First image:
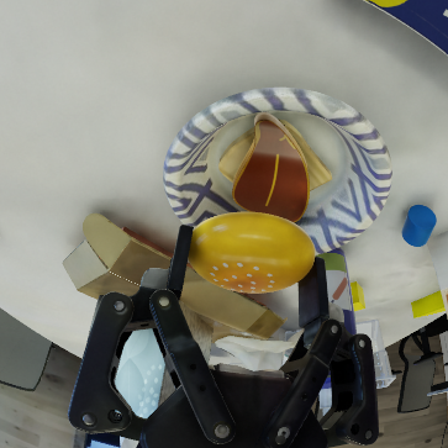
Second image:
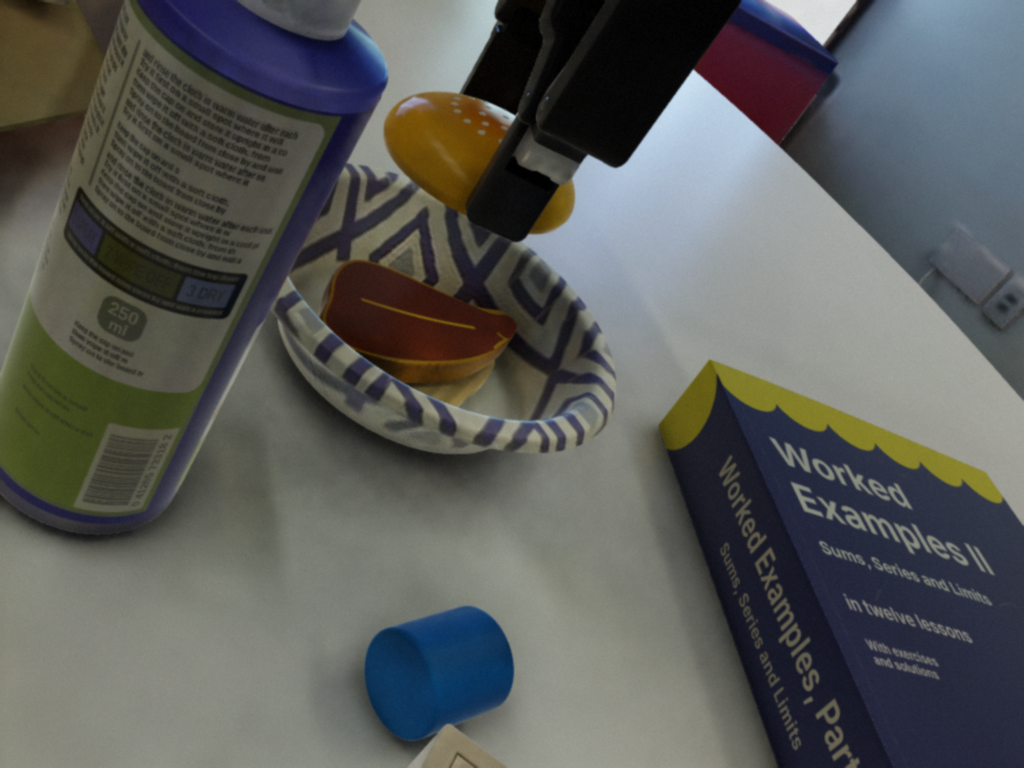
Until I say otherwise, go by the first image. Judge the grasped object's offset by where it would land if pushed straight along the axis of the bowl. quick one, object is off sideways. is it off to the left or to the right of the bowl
to the left

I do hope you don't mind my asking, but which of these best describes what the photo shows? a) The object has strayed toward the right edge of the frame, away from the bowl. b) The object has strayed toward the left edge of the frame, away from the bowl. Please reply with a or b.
b

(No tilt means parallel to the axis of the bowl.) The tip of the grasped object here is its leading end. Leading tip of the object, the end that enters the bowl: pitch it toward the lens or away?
Away

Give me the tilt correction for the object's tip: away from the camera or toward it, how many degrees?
Away from the camera, 3°

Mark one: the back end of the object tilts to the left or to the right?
left
